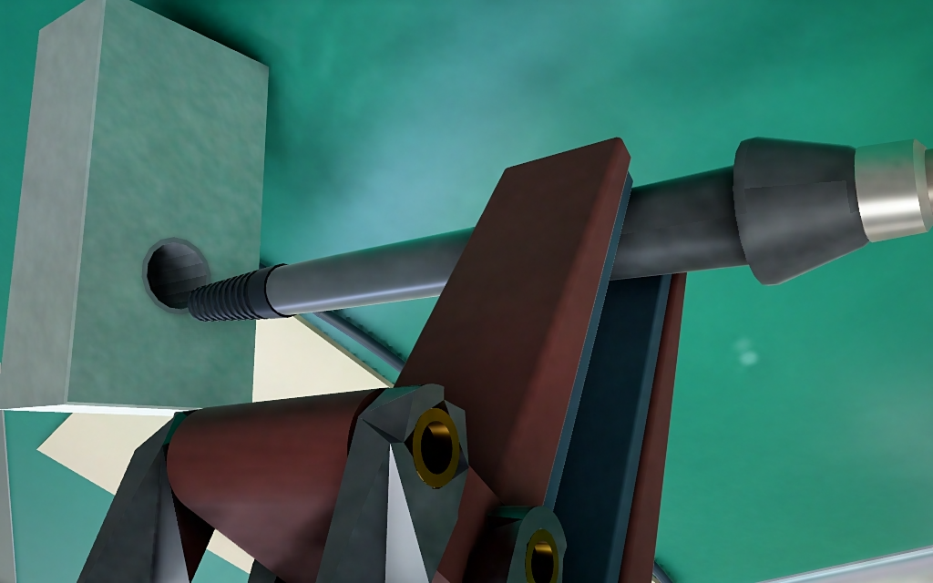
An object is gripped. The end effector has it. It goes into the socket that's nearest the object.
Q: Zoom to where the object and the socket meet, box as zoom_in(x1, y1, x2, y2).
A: zoom_in(40, 160, 270, 390)
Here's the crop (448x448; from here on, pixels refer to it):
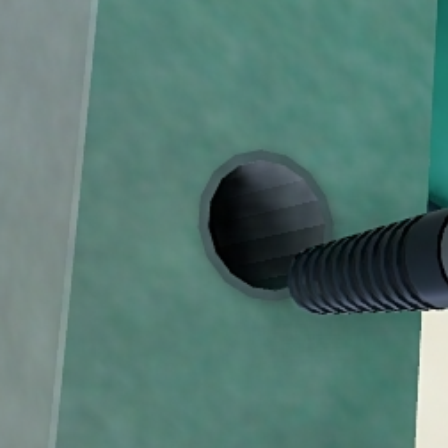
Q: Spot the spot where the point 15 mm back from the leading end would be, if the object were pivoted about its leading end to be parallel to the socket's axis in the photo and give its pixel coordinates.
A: [389, 267]
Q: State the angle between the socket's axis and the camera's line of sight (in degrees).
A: 35
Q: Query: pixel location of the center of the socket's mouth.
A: [268, 225]
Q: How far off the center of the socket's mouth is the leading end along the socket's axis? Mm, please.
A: 14 mm
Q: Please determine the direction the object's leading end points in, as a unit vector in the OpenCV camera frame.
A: [-0.80, 0.11, 0.59]
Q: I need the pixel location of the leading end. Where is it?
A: [313, 281]
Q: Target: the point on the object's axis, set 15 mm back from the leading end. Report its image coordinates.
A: [389, 268]
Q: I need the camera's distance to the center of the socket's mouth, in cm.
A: 21.6 cm
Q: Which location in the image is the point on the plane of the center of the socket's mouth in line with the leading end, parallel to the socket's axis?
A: [247, 293]
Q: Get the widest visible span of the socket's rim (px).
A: 133
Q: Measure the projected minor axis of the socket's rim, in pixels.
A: 113
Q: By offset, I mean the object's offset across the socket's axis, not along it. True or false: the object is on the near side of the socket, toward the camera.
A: True
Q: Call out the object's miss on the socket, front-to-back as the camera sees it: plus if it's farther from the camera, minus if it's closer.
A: -5 mm
